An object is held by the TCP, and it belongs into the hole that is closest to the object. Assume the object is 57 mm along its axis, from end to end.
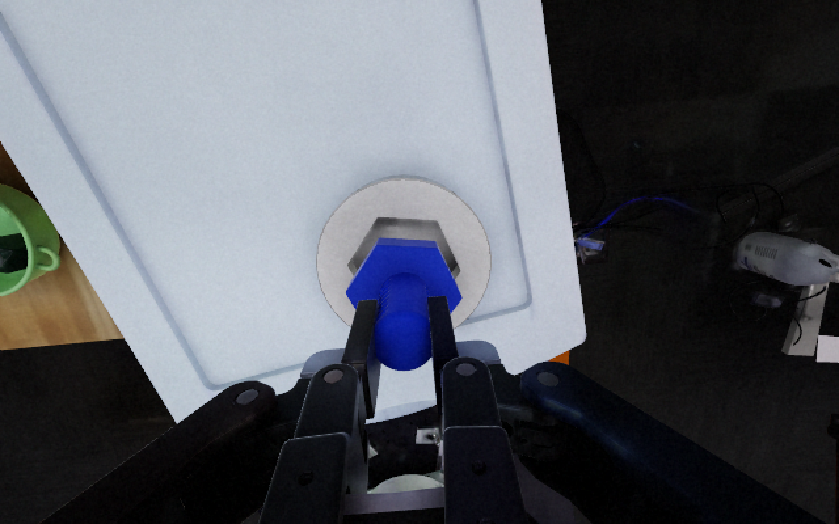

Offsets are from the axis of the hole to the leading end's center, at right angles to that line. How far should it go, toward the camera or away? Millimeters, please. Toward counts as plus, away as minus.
+4.5 mm
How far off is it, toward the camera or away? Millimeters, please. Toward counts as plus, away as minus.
-4.5 mm
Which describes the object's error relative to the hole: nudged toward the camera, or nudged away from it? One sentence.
It's nudged away from the camera.
